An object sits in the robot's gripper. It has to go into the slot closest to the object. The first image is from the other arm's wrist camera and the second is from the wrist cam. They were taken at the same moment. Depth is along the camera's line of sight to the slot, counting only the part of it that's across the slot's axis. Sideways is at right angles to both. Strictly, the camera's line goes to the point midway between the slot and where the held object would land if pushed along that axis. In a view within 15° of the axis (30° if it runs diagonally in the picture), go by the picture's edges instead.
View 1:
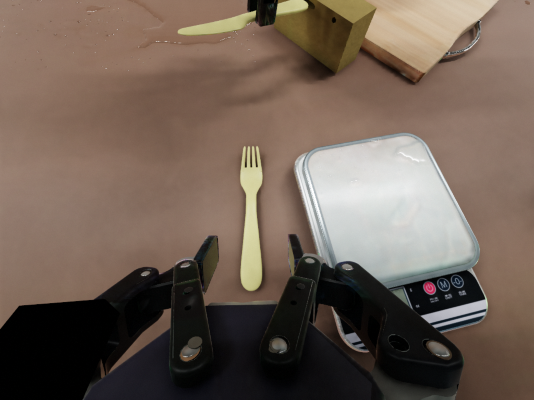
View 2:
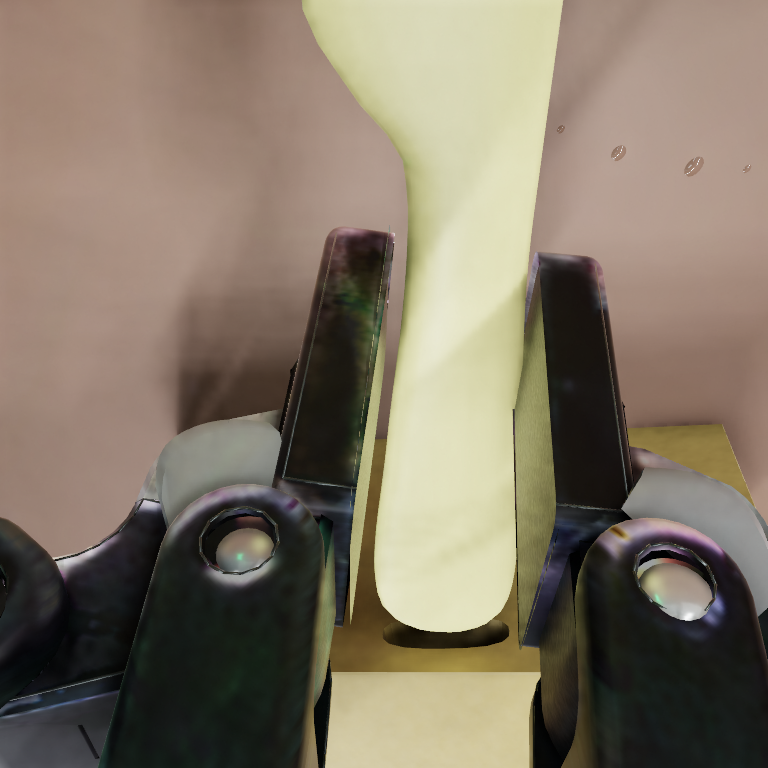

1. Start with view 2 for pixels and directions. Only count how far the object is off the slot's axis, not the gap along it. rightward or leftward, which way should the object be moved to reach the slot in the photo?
rightward
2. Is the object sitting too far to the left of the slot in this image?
Yes
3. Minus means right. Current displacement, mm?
0.9 mm
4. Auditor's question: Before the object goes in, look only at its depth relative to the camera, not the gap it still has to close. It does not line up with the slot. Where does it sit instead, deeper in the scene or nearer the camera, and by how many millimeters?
Nearer the camera, 1.7 mm
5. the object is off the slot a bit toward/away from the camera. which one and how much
toward, 1.7 mm
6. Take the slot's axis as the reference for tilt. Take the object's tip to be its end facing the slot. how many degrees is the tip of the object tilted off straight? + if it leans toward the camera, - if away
-9°
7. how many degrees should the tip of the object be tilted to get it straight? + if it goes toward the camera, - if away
+9°
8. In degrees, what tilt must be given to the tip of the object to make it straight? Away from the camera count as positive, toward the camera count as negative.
-9°
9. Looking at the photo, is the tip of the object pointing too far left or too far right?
It's pointing too far left.
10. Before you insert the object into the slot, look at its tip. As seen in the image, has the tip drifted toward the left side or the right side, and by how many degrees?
The left side, 7 degrees
